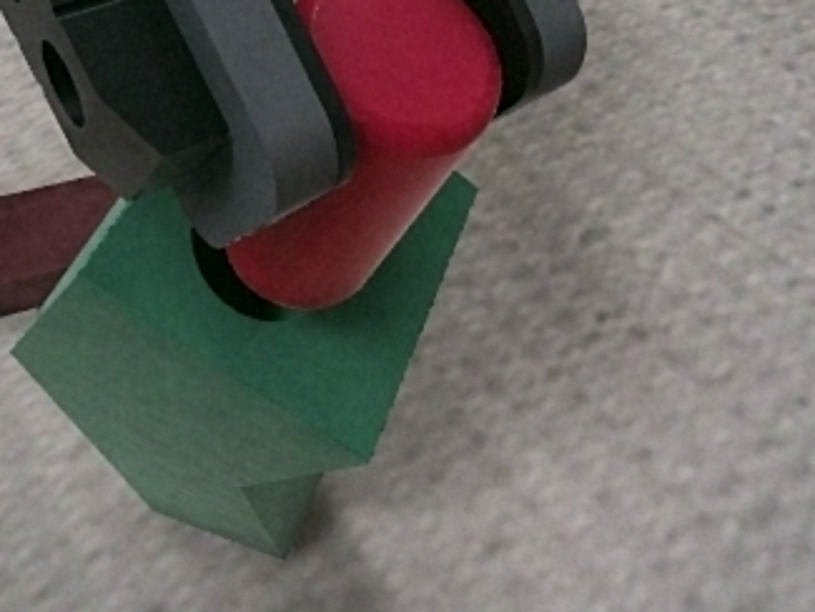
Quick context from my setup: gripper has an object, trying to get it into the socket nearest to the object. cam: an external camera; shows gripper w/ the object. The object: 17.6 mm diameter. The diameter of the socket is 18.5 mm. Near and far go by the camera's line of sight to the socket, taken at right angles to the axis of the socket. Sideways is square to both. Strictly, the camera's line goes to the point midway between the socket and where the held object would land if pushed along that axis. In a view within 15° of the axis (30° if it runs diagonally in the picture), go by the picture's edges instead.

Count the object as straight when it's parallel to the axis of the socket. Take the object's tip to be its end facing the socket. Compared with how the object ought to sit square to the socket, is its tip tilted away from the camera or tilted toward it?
Away from the camera
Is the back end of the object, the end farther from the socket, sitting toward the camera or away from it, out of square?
Toward the camera
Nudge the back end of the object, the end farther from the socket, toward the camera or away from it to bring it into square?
Away from it
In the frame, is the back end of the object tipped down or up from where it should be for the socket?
up
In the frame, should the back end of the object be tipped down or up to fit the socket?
down
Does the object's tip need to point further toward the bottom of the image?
No
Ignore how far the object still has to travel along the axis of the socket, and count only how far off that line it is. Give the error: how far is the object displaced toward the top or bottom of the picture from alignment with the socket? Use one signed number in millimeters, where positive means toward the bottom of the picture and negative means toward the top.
+1.6 mm
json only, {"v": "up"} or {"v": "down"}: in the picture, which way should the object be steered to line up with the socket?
{"v": "up"}
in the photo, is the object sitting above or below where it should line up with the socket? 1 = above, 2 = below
2
